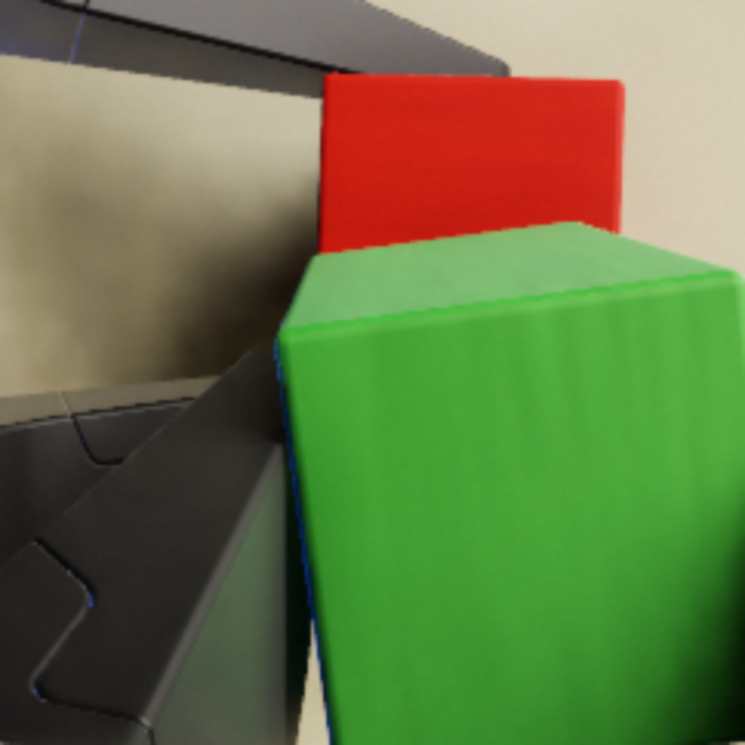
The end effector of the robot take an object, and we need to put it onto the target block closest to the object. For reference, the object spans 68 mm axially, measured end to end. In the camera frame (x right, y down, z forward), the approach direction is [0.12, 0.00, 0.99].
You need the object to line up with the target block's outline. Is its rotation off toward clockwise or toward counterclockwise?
It's off toward counterclockwise.
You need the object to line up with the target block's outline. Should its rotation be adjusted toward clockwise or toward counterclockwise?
It should be adjusted toward clockwise.
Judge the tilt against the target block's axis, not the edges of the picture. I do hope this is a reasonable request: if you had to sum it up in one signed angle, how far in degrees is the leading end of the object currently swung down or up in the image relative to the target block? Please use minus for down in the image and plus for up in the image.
+5°
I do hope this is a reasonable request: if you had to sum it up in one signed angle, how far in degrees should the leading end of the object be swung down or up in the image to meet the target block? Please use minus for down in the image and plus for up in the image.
-5°
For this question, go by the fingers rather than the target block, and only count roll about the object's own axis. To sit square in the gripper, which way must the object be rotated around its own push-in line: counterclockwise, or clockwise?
It must be rotated clockwise, by 6 degrees.
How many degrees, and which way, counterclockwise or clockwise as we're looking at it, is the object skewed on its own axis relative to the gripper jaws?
6 degrees counterclockwise
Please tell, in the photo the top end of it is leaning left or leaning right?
right
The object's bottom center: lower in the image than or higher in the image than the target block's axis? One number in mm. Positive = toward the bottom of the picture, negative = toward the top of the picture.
+15.2
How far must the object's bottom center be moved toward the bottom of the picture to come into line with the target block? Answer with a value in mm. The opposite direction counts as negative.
-15.2
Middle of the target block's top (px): (466, 227)
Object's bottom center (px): (461, 374)
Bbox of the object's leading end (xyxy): [307, 219, 612, 526]
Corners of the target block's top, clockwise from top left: (319, 70), (627, 75), (617, 387), (309, 375)
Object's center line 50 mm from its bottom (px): (509, 475)
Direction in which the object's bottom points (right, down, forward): [0.01, -0.08, 1.00]
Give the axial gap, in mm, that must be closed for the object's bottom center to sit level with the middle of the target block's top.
Unclear from nearly end-on: roughly 0 to 8 mm. A side view would help.
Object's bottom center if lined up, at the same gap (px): (465, 225)
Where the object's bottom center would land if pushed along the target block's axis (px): (462, 372)
